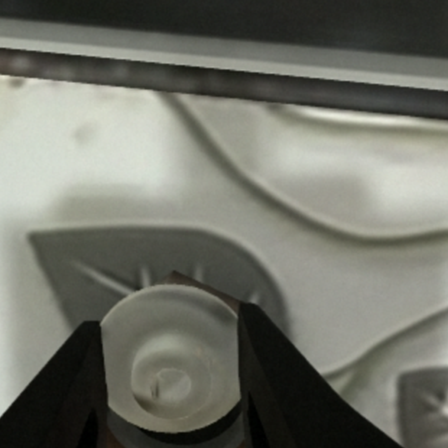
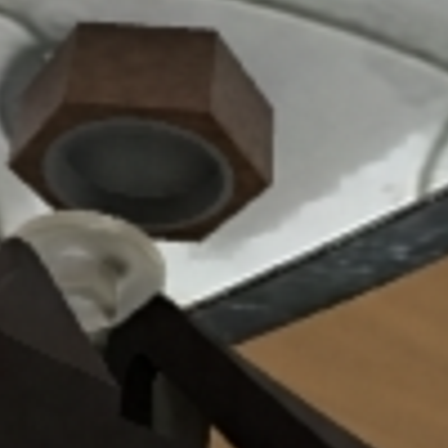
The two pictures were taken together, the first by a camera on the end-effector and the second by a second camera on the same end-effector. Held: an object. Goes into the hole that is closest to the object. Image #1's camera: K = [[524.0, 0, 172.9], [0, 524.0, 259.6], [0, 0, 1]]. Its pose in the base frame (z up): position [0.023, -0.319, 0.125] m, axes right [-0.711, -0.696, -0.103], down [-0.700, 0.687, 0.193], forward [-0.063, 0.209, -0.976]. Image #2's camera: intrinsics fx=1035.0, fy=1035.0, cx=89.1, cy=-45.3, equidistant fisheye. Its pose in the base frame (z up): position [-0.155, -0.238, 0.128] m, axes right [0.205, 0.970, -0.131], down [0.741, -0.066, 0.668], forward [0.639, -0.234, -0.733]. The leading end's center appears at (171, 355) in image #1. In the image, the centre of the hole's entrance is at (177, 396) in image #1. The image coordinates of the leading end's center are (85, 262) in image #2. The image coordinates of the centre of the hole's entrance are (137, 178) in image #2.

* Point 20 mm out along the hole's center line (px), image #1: (166, 445)
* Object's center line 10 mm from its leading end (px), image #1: (171, 383)
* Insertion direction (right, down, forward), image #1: [0.10, -0.19, 0.98]
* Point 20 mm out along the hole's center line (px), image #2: (125, 273)
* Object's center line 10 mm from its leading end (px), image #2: (77, 304)
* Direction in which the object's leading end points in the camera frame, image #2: [0.14, -0.54, 0.83]
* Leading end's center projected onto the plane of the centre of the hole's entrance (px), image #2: (94, 210)
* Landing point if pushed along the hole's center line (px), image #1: (177, 334)
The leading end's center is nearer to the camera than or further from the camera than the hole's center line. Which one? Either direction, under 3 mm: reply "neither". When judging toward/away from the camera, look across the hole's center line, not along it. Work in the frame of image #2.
Further
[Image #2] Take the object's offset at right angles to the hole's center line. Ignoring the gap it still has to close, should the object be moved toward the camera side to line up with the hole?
Yes
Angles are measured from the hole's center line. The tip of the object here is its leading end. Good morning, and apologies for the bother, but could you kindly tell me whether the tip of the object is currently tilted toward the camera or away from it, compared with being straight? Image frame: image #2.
Away
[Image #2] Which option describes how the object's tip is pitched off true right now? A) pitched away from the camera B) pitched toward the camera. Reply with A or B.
A
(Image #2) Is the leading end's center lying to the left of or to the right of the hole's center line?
Left
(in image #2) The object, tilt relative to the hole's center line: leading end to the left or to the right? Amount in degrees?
Right, 1°
